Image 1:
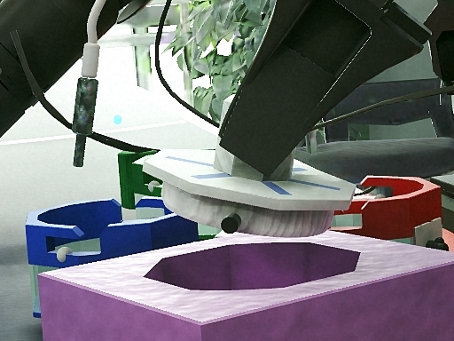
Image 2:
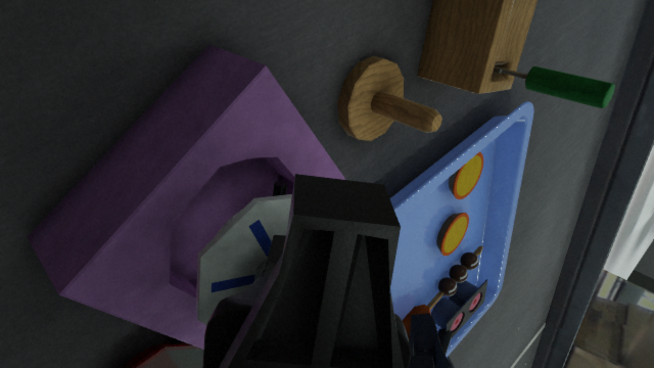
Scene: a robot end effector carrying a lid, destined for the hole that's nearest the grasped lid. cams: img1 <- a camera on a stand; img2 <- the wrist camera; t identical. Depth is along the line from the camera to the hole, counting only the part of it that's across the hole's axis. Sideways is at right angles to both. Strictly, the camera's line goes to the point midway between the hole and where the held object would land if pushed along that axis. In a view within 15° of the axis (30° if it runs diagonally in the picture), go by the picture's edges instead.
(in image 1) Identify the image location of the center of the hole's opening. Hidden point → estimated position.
x=253, y=264

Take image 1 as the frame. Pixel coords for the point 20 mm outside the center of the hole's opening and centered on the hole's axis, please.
x=250, y=211

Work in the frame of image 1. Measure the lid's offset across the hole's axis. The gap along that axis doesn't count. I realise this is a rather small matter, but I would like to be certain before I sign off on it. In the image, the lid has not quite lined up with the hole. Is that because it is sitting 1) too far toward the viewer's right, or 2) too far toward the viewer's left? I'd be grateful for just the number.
2

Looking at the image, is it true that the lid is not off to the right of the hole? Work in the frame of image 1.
Yes

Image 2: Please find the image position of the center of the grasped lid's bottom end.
x=268, y=254

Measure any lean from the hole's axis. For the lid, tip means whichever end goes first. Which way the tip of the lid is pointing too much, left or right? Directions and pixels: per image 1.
It points too much to the left.

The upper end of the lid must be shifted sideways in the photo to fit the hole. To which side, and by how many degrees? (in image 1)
Left, 13°

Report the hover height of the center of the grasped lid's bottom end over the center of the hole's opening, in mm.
18 mm

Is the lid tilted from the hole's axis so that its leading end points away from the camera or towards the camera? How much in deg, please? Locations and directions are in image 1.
Away, 3 degrees

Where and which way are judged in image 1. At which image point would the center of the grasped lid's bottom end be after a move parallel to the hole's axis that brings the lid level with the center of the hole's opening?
x=248, y=262

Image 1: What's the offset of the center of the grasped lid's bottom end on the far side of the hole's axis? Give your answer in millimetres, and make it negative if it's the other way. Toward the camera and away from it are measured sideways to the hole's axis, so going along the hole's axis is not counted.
+3

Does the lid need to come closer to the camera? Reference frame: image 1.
Yes.

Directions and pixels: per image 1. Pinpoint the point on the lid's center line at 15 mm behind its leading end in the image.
x=251, y=175

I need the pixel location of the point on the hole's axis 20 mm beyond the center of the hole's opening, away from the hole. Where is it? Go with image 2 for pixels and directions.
x=267, y=252

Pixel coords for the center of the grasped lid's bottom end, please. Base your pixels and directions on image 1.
x=245, y=214

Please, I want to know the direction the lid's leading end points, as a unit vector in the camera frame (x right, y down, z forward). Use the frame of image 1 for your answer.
[-0.16, 0.97, 0.18]

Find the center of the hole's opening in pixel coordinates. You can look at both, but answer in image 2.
x=243, y=232

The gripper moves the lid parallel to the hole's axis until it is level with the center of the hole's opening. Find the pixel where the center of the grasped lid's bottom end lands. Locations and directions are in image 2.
x=247, y=236

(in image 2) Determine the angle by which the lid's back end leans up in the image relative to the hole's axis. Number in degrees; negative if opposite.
-9

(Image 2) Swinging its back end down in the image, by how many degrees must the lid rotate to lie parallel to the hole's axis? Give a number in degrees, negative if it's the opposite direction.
-9
